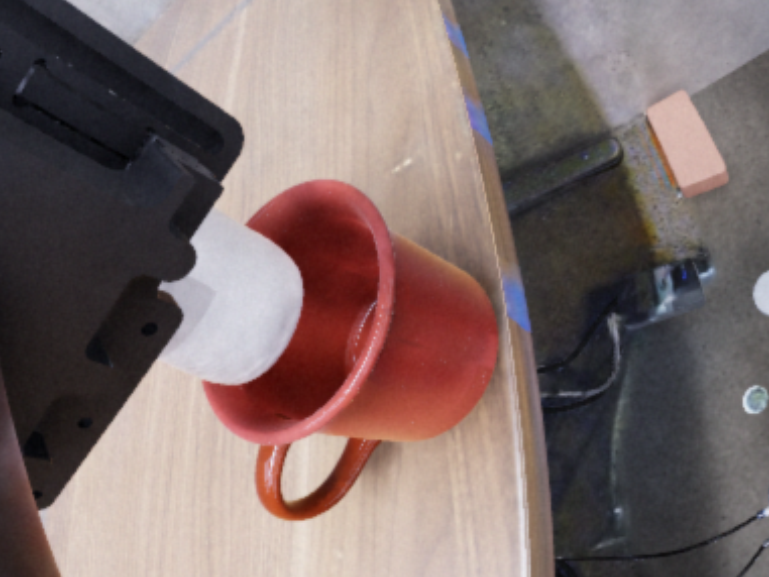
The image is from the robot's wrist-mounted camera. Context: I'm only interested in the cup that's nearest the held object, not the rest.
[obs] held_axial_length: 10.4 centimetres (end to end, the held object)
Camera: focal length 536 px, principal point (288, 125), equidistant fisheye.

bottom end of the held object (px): (263, 323)
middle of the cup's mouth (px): (276, 304)
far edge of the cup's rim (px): (214, 283)
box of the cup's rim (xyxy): [202, 187, 376, 432]
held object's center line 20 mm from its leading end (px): (212, 298)
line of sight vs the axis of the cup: 53°
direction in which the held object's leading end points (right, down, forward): [0.75, 0.55, 0.37]
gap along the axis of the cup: 3.8 mm
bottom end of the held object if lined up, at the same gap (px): (268, 301)
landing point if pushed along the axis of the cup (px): (271, 326)
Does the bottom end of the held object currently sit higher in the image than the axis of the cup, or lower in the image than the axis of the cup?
lower
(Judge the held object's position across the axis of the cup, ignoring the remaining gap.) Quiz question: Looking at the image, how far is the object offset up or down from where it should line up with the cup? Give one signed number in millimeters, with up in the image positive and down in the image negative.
-7.5 mm
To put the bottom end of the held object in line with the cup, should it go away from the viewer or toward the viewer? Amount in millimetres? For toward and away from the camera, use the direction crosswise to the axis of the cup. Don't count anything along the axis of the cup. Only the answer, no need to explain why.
1.6 mm away
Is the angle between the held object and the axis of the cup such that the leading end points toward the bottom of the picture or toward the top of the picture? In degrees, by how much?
6° down
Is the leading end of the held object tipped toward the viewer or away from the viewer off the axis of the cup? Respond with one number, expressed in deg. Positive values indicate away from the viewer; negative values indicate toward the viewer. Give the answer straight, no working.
-6
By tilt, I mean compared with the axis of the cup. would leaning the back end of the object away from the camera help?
no
